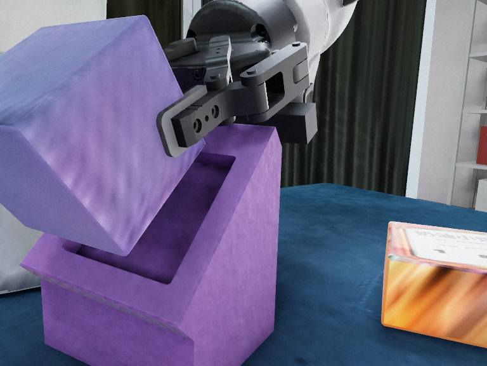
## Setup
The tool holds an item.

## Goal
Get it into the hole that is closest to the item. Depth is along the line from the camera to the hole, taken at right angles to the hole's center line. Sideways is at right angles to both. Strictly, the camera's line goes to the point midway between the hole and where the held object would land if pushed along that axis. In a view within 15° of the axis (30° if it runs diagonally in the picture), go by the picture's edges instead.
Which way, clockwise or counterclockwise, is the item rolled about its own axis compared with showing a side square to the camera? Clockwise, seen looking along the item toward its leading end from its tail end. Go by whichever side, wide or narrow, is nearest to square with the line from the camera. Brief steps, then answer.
Across its leading end, its midline runs from [72, 242] to [156, 139]
Square to the camera, that would run from [55, 227] to [177, 147]
So it's rolled about 29° counterclockwise
Final answer: Counterclockwise
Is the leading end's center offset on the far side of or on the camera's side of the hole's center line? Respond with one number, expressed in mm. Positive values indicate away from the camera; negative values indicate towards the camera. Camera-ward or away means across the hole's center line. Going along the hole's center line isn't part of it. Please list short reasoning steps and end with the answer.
Leading end at [119, 185], hole at [149, 202]
Gap along the axis ≈ 13.1 mm
Pushed straight in, it lands at [131, 200]
Its miss has a component of 12.3 px away from the camera
Scale that way ≈ 1.26 px/mm
Offset = 12.3 / 1.26 = 9.8 mm
Final answer: 9.8
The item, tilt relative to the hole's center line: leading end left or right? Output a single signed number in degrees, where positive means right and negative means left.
-4
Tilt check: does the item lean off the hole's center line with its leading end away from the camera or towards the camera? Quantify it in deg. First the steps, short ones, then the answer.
If it were straight, the item would be seen about 52° from end-on
It's seen about 56° from end-on
Its tail end leans 56 - 52 = 4° away from the camera, so its leading end points towards the camera
Final answer: Towards, 4°
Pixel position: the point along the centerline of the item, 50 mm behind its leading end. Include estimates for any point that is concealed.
[61, 105]
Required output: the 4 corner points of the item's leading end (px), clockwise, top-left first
[113, 135], [207, 144], [127, 258], [27, 228]
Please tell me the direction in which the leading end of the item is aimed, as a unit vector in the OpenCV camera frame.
[0.27, 0.69, 0.68]
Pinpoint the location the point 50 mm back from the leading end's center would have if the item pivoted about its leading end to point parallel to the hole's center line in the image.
[55, 113]
